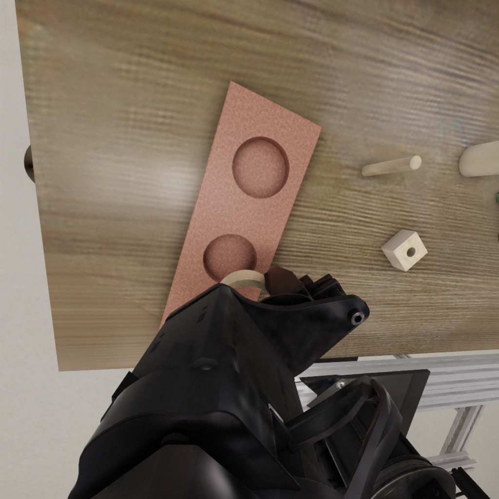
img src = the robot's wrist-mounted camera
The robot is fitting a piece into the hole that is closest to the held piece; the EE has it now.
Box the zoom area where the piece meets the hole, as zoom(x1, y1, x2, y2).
zoom(180, 220, 320, 360)
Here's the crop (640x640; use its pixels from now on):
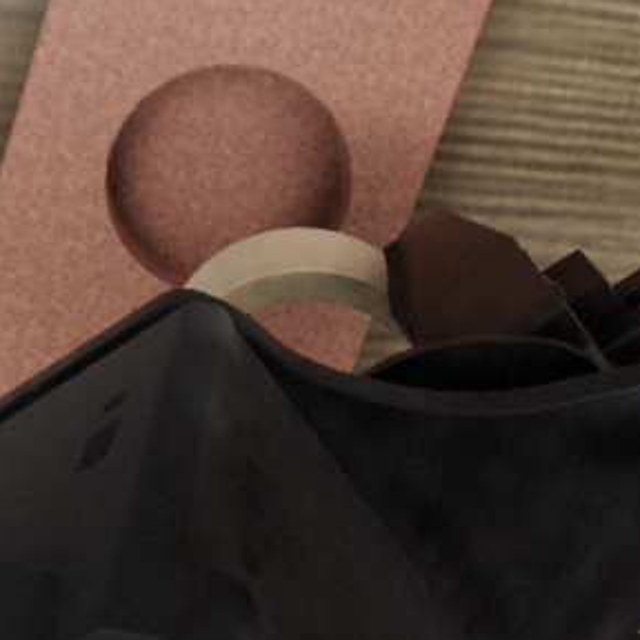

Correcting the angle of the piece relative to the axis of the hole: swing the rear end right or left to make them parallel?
right

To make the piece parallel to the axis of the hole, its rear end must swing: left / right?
right

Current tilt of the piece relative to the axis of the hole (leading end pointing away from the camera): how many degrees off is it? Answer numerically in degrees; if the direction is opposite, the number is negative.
-1

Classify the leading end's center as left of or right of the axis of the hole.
right

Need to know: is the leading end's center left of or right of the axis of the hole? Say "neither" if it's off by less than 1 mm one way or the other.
right

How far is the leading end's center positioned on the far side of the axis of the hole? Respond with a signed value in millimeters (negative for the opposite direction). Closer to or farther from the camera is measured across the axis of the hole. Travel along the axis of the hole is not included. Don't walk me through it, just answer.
17.4

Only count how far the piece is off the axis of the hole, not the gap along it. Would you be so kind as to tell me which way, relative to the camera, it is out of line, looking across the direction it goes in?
Away from the camera
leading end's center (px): [298, 347]
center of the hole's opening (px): [231, 184]
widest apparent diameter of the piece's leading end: 266 px
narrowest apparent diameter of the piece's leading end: 232 px
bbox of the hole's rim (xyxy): [105, 64, 352, 297]
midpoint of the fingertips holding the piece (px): [305, 364]
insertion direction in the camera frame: [-0.18, -0.25, 0.95]
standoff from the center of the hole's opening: 33.4 mm
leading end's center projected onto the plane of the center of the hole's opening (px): [269, 265]
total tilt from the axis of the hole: 7 degrees
